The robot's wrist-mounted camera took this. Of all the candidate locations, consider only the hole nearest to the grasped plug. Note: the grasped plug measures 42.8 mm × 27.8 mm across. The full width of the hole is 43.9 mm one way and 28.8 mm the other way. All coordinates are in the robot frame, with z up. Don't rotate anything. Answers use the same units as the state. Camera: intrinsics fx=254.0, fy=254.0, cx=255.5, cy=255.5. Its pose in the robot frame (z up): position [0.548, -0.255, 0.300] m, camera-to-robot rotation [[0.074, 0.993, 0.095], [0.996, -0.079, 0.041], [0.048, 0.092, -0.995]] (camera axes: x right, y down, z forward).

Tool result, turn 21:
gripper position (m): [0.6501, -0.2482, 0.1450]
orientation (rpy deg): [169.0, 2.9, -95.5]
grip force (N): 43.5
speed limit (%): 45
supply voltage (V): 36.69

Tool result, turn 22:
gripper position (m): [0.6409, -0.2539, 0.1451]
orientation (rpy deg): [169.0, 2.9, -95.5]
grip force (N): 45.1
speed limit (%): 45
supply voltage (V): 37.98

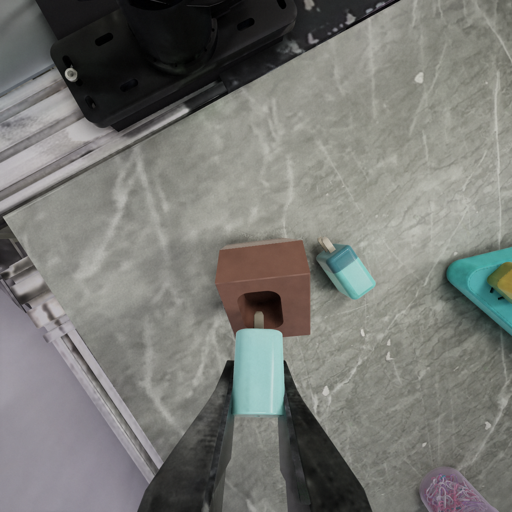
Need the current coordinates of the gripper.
[0.6409, -0.2539, 0.1451]
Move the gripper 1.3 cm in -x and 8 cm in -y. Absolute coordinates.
[0.6279, -0.3339, 0.1451]
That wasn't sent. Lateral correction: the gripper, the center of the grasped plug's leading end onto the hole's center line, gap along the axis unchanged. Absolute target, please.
[0.6431, -0.2518, 0.1437]
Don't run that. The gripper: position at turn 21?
[0.6501, -0.2482, 0.1450]
